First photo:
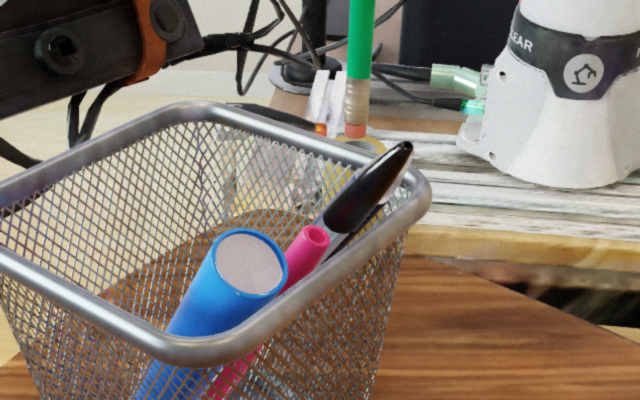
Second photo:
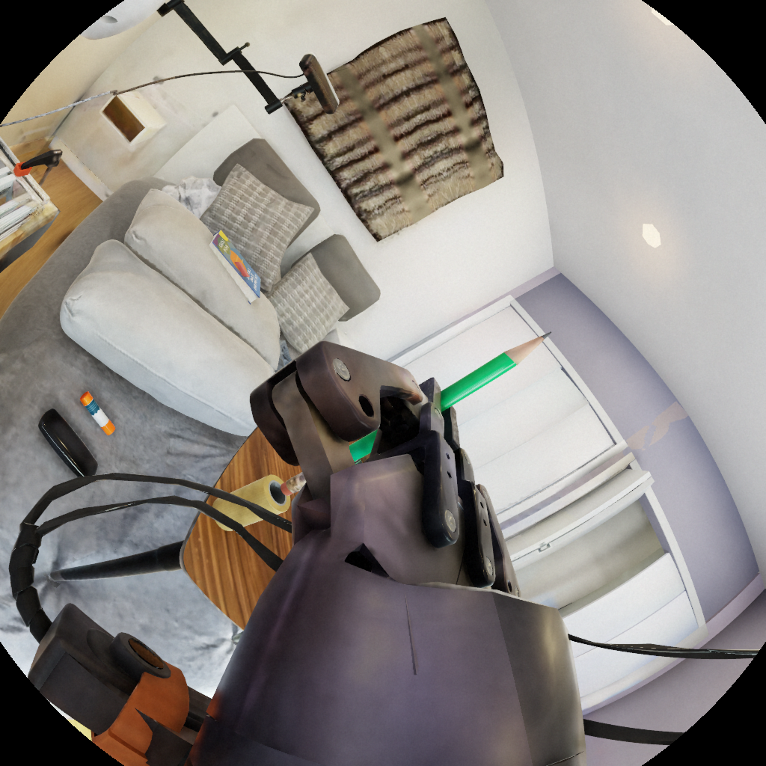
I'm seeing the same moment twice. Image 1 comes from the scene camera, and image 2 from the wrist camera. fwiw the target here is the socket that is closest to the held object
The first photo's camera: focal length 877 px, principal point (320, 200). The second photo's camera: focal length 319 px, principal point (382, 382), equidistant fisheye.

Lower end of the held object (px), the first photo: (354, 136)
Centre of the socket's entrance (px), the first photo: (354, 149)
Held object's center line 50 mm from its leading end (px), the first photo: (363, 13)
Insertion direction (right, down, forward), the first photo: [0.00, 0.84, 0.53]
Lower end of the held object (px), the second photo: (284, 490)
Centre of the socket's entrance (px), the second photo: (277, 493)
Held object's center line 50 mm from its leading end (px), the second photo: (343, 456)
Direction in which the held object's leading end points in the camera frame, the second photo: [-0.82, 0.53, 0.23]
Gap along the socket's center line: 6.1 mm
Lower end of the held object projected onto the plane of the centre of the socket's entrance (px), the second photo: (277, 493)
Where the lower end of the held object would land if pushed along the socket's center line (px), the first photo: (354, 149)
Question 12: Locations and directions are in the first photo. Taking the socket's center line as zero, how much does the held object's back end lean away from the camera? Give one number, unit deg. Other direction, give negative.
5.0
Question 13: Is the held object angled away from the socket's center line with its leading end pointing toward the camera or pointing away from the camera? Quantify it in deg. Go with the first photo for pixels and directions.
Toward, 5.0 deg
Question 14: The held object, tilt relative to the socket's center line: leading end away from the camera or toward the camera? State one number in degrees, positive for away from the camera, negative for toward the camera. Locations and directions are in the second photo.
3.3
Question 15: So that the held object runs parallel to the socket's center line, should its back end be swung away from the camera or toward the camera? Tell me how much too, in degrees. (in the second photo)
Away, 3.3 deg
